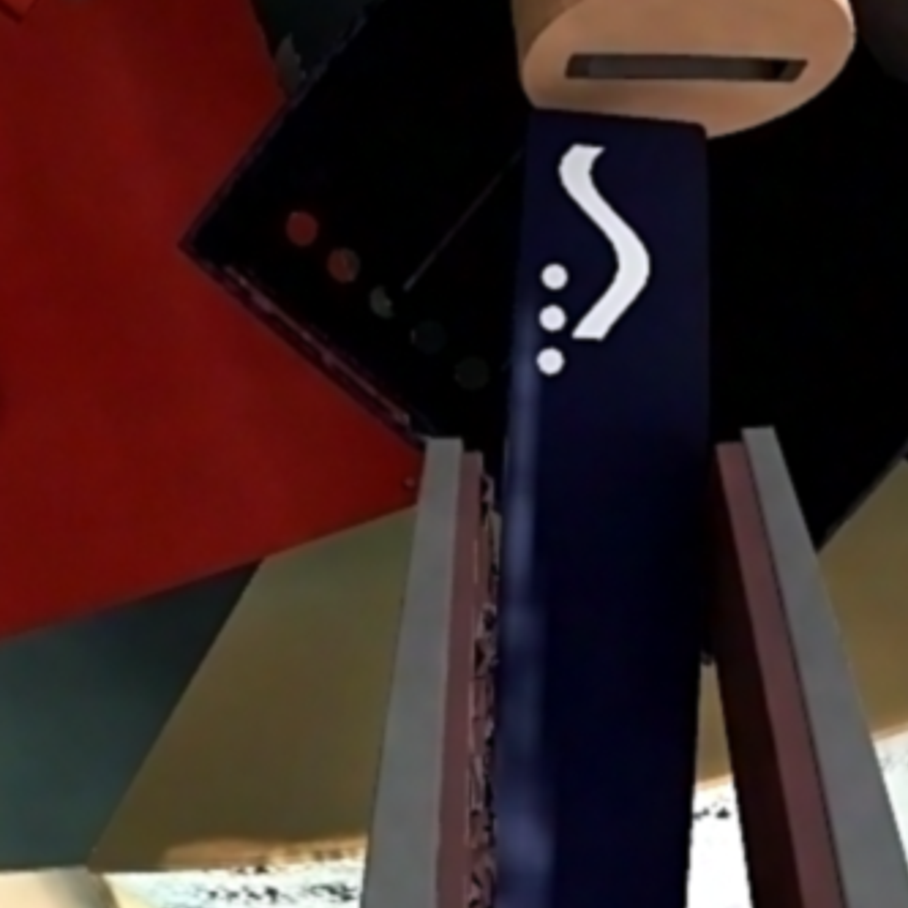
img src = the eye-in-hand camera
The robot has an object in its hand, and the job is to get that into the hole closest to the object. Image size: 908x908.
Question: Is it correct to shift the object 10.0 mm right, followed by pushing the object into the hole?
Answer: No. Tilt the object's rear end 7° right, pivoting on its leading end. Turn it 2° clockwise, as seen from its rear end. Then make that move, and push it straight in.
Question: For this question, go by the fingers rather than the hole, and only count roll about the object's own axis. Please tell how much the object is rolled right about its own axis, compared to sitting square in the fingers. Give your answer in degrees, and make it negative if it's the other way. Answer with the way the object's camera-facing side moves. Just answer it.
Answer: 5
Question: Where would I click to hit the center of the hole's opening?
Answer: [689, 67]
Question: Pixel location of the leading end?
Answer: [617, 116]
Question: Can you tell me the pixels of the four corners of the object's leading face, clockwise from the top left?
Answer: [527, 105], [707, 122], [703, 128], [526, 111]
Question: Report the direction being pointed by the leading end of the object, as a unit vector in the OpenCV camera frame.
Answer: [0.04, -0.95, 0.31]
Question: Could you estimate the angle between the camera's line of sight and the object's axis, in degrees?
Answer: 63°
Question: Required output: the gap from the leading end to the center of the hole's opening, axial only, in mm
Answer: 5.0 mm
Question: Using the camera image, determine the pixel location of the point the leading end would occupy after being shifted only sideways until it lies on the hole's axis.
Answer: [695, 101]
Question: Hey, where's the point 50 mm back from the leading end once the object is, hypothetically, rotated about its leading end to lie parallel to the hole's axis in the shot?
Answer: [664, 520]
